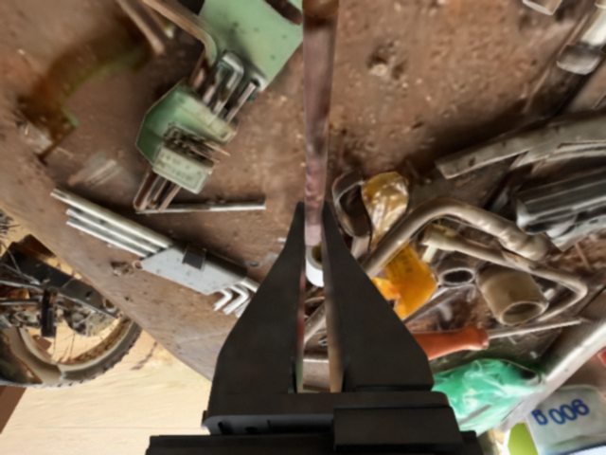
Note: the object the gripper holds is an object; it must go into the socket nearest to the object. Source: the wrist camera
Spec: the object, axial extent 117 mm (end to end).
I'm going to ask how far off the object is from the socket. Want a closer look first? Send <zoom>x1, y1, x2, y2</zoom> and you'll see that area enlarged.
<zoom>260, 210, 360, 310</zoom>
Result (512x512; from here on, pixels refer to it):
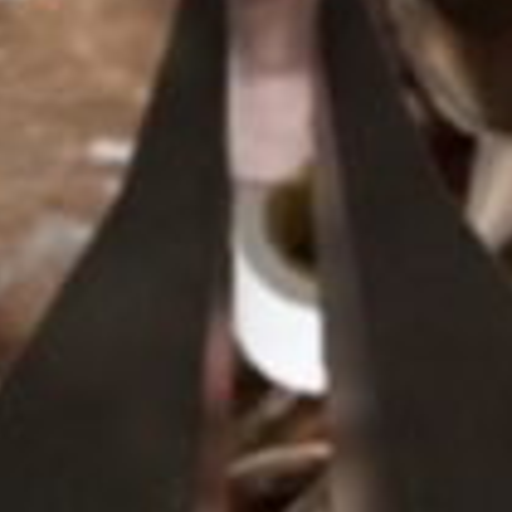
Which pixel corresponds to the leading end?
(266, 152)
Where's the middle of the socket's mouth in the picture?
(330, 218)
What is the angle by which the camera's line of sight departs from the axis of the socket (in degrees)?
17 deg
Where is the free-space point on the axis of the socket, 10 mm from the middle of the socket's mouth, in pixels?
(334, 192)
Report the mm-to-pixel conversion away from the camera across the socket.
8.2
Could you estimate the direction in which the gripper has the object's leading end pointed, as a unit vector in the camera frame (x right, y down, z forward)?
[0.01, 0.42, 0.91]
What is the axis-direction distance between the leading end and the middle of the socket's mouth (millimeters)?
37.4 mm
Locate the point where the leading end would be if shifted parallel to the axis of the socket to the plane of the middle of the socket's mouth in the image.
(262, 256)
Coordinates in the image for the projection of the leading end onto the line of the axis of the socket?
(348, 108)
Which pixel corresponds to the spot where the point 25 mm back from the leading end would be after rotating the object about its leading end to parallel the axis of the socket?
(270, 56)
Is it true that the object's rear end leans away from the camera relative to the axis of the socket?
Yes
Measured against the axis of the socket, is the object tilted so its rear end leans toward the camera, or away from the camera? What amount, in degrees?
Away, 4 deg
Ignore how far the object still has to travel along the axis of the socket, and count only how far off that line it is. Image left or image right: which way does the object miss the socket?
Image left
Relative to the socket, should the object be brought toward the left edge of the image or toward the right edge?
It should be brought toward the right edge.
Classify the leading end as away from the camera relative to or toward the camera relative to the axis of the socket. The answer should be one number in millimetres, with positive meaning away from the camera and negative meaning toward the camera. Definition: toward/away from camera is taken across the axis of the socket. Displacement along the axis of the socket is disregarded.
-5.4
